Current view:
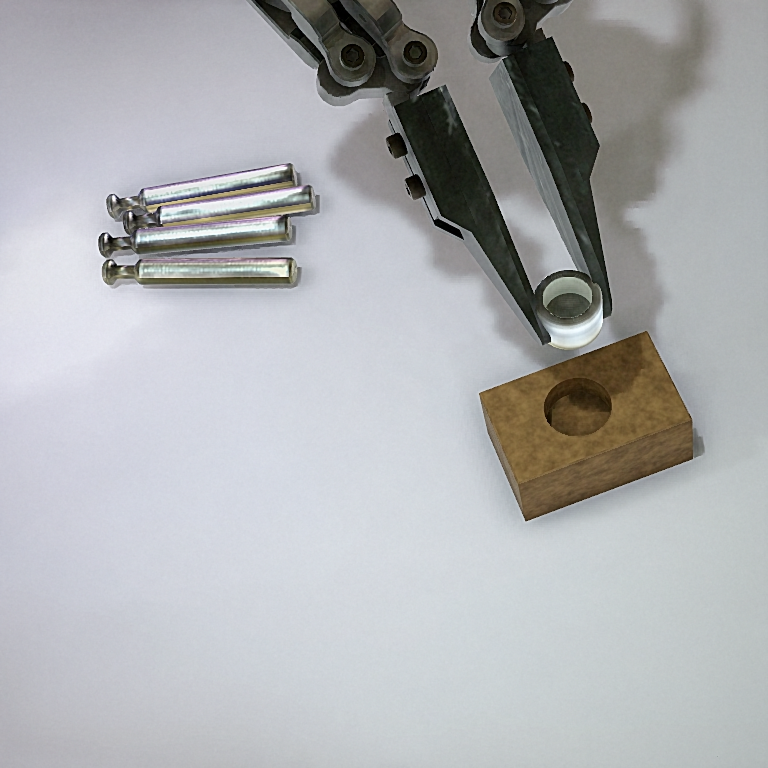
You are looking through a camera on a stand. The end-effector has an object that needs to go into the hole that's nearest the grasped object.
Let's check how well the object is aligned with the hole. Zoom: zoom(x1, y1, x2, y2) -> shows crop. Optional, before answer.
zoom(460, 260, 700, 500)
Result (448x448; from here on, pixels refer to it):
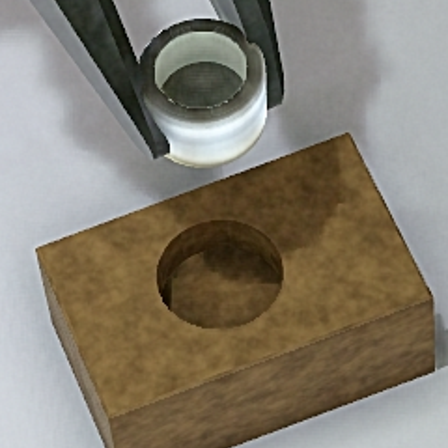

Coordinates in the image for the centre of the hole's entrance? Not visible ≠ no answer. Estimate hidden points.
(219, 274)

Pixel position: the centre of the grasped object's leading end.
(205, 122)

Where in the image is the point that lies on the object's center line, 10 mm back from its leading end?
(201, 77)

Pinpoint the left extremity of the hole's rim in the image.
(156, 281)

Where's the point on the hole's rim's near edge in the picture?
(226, 329)

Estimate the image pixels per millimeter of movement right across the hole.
8.0

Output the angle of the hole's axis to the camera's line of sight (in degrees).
30.3°

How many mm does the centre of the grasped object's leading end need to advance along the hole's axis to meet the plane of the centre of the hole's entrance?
27 mm

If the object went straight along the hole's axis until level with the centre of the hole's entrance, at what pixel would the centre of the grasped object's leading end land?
(220, 236)

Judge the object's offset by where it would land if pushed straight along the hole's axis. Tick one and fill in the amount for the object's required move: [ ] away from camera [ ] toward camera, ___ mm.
Toward camera, 5 mm

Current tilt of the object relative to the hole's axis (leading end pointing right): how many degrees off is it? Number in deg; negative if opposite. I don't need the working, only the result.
-0.8
